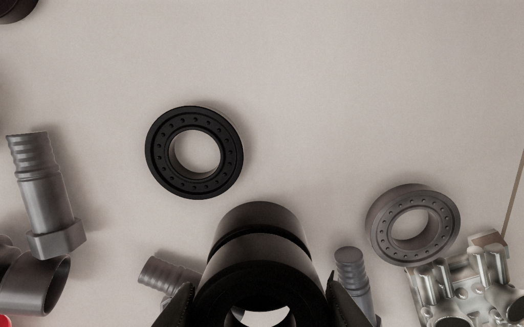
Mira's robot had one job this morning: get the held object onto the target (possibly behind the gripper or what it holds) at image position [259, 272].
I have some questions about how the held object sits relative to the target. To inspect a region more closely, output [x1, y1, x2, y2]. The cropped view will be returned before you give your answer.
[170, 107, 390, 327]
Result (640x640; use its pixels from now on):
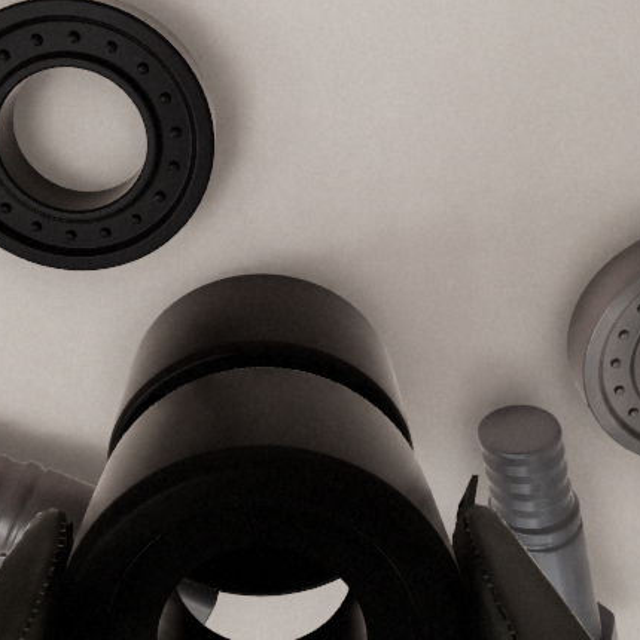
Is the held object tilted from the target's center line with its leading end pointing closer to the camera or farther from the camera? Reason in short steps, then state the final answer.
If it were straight, the held object would be seen about 44° from end-on
It's seen about 32° from end-on
Its back end leans 44 - 32 = 12° closer to the camera, so its leading end points farther from the camera
Answer: Farther
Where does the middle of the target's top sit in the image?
(261, 481)
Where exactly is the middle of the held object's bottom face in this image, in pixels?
(263, 522)
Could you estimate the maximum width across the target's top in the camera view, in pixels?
310 px
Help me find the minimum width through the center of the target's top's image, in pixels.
253 px
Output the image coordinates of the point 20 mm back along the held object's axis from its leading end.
(262, 631)
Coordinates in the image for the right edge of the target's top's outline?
(417, 481)
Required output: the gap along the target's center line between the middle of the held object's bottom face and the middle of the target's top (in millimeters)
8.0 mm
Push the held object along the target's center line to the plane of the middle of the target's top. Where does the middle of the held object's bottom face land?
(263, 480)
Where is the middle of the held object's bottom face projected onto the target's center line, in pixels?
(261, 523)
